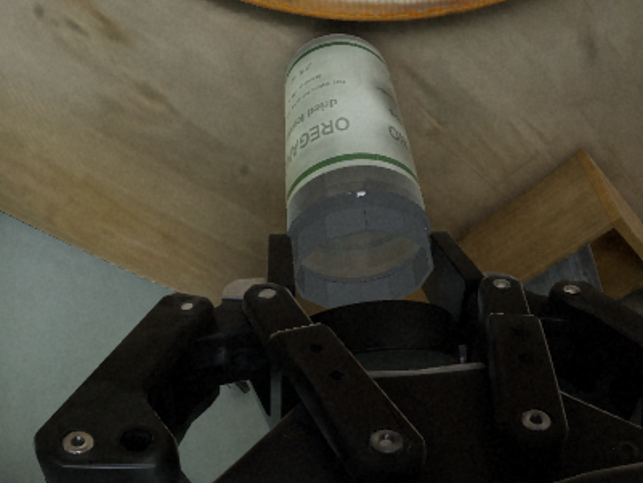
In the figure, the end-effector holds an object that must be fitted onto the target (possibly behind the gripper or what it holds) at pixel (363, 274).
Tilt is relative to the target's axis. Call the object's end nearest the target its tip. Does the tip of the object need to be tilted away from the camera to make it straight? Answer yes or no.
yes

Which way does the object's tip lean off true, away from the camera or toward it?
Toward

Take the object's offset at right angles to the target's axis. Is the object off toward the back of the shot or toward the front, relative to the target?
Toward the back

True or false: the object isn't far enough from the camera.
False

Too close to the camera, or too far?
Too far.
